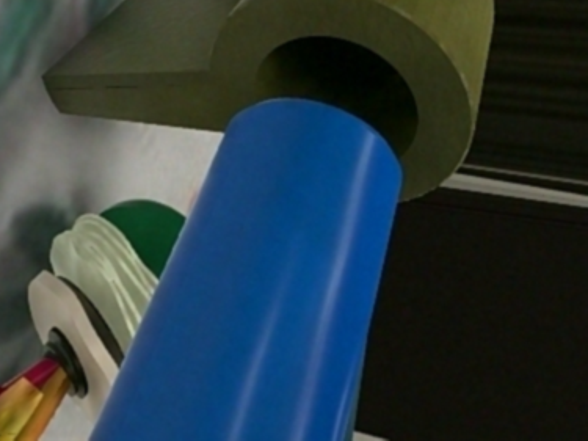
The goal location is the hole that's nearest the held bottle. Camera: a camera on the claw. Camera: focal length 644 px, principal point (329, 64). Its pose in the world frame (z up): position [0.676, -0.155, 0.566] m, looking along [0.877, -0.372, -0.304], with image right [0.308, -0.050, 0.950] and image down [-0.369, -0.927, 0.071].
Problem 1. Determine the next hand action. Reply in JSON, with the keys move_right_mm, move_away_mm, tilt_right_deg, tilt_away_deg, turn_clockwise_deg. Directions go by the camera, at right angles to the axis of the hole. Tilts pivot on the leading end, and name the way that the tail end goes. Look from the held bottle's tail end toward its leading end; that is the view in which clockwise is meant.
{"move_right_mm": -0.2, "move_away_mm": -0.4, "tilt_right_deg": -5, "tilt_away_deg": -12, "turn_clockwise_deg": 0}
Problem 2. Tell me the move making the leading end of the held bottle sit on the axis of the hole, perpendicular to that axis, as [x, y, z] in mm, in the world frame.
[-0.1, 0.4, 0.0]
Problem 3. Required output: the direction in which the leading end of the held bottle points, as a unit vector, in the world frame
[0.90, 0.45, 0.01]
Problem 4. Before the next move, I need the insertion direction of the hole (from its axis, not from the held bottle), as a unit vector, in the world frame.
[0.97, 0.22, 0.00]
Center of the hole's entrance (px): (333, 108)
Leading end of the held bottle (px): (316, 148)
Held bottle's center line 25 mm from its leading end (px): (276, 268)
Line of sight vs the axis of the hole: 43 degrees
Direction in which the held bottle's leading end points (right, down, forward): [0.26, -0.74, 0.62]
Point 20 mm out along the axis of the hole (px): (303, 175)
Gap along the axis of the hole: 12.1 mm
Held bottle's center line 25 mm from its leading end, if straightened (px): (270, 249)
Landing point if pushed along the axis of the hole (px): (333, 110)
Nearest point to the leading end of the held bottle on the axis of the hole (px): (316, 146)
